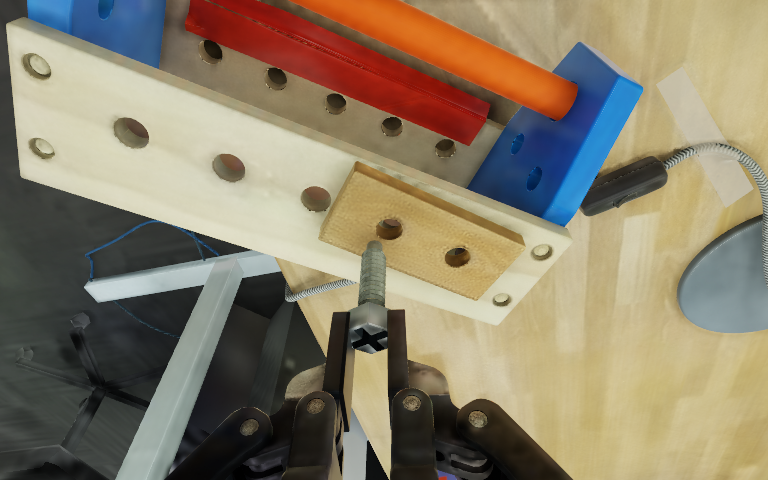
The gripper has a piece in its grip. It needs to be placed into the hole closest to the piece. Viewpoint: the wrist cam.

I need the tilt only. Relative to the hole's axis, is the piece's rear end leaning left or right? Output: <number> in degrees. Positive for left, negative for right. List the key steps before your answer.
Leading end at (374, 245)
50 mm back along its center line: (369, 336)
If it were straight, that would be at (370, 332)
The difference has a component of 0.8 px left
At about 2.69 px/mm, that's 0.8 / 2.69 = 0.3 mm
Its rear end leans asin(0.3 / 50) = 0° that way
Answer: 0
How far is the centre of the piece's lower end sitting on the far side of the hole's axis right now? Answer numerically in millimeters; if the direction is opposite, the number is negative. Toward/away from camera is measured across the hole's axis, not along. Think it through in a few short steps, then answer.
Leading end at (374, 245), hole at (389, 230)
Gap along the axis ≈ 4.5 mm
Pushed straight in, it lands at (374, 239)
Its miss has a component of 9.8 px away from the camera
Scale that way ≈ 1.71 px/mm
Offset = 9.8 / 1.71 = 5.7 mm
Answer: 5.7
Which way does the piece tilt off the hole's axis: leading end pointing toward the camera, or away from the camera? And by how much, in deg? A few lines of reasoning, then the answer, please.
If it were straight, the piece would be seen about 40° from end-on
It's seen about 43° from end-on
Its rear end leans 43 - 40 = 3° away from the camera, so its leading end points toward the camera
Answer: 3° toward
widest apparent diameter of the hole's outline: 27 px
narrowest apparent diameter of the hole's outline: 21 px
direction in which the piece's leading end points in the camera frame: [0.02, -0.67, 0.74]
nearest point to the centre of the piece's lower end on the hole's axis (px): (389, 236)
